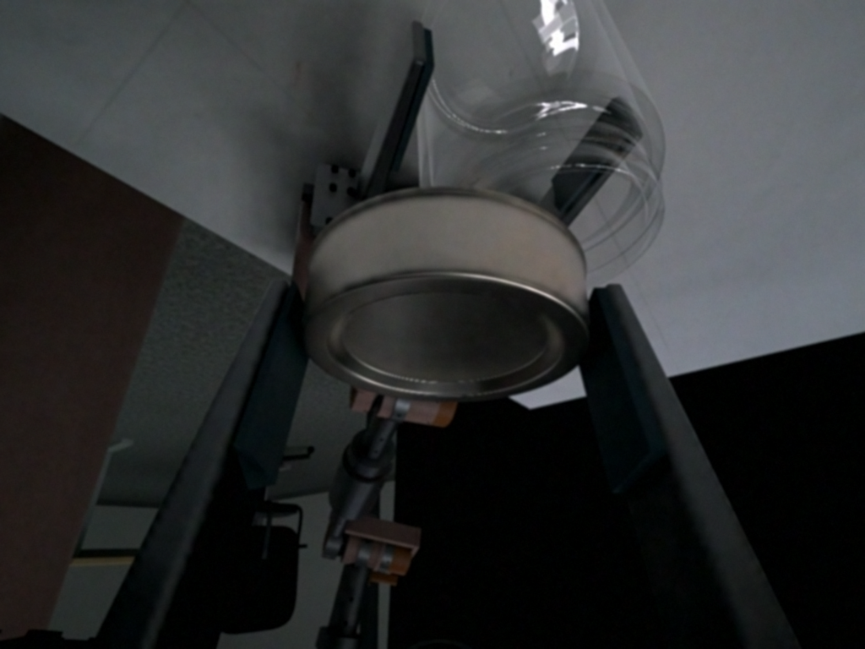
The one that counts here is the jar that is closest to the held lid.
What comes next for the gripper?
Tilt the held lid's back end 4° to the right, pivoting on its leading end. Shift the held lid 31.0 mm to the right and 7.4 mm away from the viewer. Then guide it straight on.

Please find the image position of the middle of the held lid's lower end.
(445, 289)

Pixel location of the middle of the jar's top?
(551, 248)

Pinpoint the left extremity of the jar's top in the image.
(448, 267)

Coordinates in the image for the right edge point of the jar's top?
(663, 228)

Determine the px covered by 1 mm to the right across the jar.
3.6

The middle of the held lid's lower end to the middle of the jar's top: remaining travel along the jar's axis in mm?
12.9 mm

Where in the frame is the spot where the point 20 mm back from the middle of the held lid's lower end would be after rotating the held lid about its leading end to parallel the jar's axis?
(449, 355)

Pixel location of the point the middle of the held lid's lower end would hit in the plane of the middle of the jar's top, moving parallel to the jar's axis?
(442, 252)
